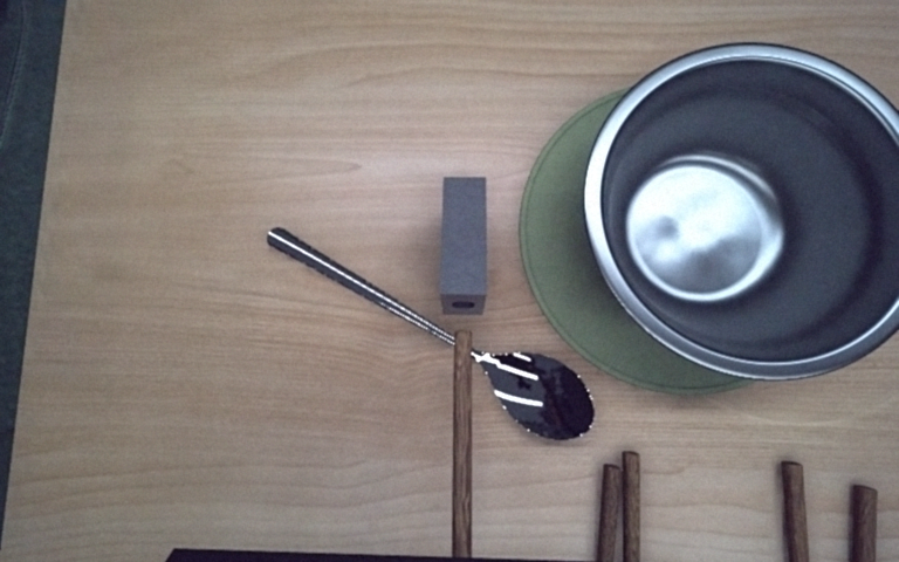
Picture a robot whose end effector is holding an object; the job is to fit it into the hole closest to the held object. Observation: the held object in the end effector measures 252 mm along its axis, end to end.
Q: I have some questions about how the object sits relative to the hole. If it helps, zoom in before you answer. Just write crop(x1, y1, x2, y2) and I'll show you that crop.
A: crop(370, 280, 510, 420)
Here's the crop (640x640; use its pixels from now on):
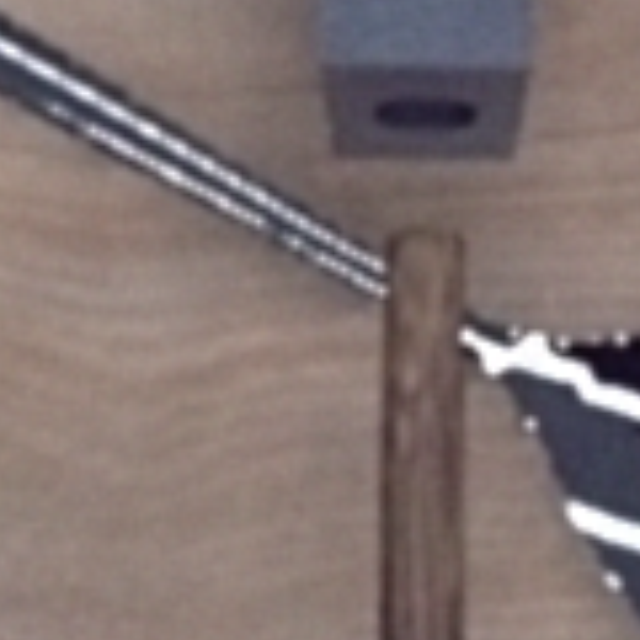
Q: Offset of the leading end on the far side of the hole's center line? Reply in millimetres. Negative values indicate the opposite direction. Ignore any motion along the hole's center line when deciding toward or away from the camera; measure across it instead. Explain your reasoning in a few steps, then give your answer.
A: Leading end at [424, 238], hole at [425, 114]
Gap along the axis ≈ 10.5 mm
Pushed straight in, it lands at [425, 125]
Its miss has a component of 10.8 px away from the camera
Scale that way ≈ 3.23 px/mm
Offset = 10.8 / 3.23 = 3.3 mm
Final answer: 3.3
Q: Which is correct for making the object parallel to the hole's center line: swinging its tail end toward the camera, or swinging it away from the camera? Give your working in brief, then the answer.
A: If it were straight, the object would be seen about 76° from end-on
It's seen about 70° from end-on
Its tail end leans 76 - 70 = 6° toward the camera, so its leading end points away from the camera
Final answer: Away
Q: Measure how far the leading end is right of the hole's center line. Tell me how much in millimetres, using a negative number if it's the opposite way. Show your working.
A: Leading end at [424, 238], hole at [425, 114]
Gap along the axis ≈ 10.5 mm
Pushed straight in, it lands at [425, 125]
Its miss has a component of 0.2 px left
Scale that way ≈ 11.02 px/mm
Offset = 0.2 / 11.02 = 0.0 mm
Final answer: 0.0
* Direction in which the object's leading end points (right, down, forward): [0.02, -0.89, 0.45]
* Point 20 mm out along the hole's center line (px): [423, 336]
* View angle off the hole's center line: 73 deg
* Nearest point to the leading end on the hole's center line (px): [424, 229]
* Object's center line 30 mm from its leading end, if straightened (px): [420, 585]
